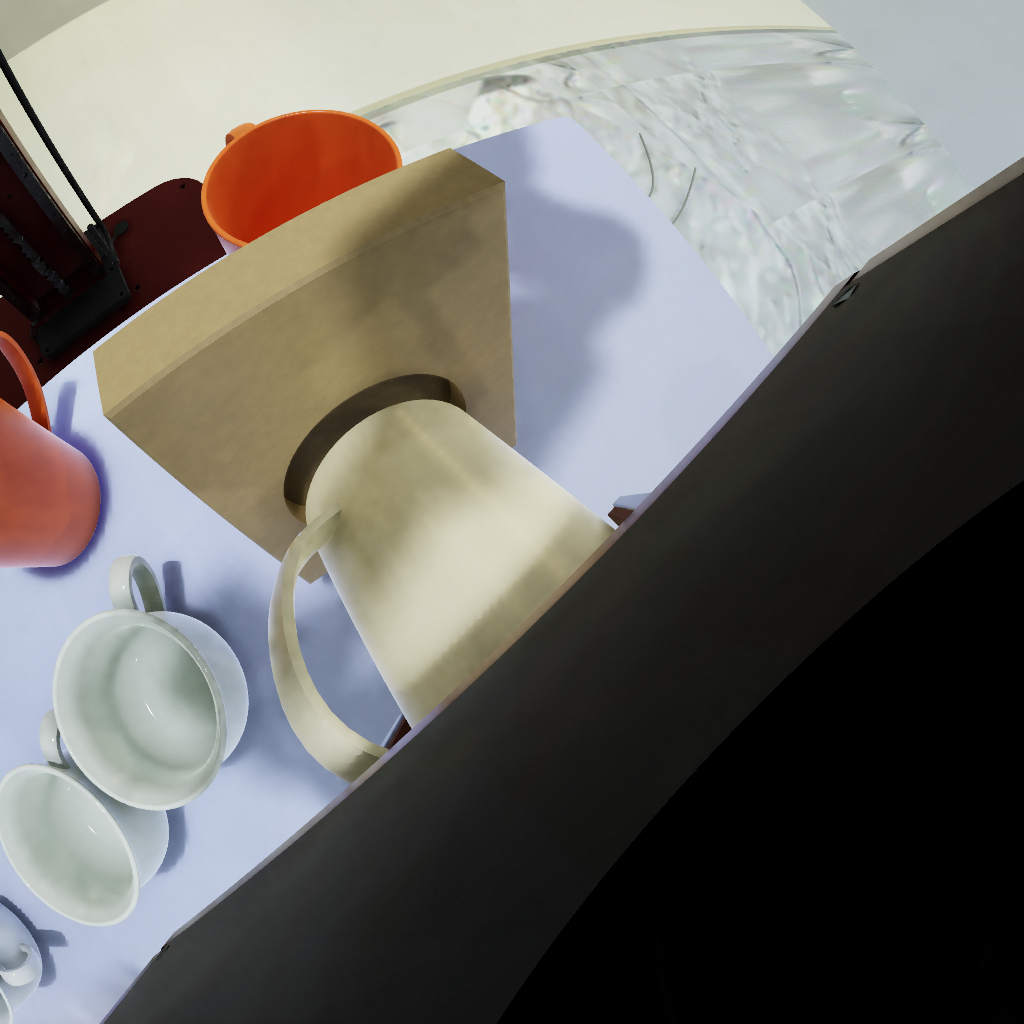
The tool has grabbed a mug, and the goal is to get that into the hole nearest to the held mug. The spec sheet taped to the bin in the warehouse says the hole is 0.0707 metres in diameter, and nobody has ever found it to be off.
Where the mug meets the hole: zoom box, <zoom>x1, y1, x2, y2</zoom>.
<zoom>160, 290, 600, 730</zoom>
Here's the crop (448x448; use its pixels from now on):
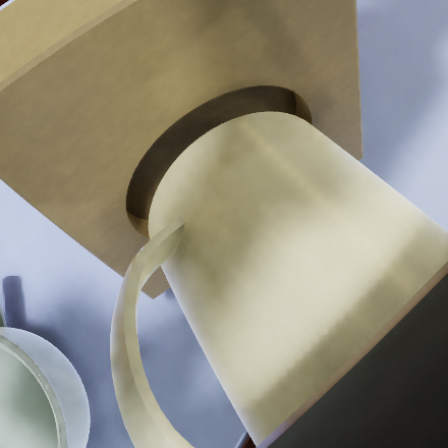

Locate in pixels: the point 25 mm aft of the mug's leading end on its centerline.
(281, 248)

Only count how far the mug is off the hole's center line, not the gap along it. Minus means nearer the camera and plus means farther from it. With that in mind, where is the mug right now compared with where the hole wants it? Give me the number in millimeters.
+6 mm

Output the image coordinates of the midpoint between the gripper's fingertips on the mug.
(382, 360)

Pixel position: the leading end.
(242, 200)

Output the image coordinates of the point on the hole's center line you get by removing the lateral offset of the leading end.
(238, 191)

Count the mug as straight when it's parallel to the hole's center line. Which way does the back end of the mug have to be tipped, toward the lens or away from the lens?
Away from the lens

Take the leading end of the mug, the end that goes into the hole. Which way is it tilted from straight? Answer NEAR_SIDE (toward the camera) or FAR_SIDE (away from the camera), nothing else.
FAR_SIDE

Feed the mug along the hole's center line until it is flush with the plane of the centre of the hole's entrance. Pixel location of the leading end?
(228, 179)

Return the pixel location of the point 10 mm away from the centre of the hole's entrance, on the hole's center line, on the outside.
(238, 191)

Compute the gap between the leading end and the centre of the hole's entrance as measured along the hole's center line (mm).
10

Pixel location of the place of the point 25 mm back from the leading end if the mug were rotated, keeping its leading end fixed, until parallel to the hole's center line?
(282, 257)

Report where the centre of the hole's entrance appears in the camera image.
(223, 170)
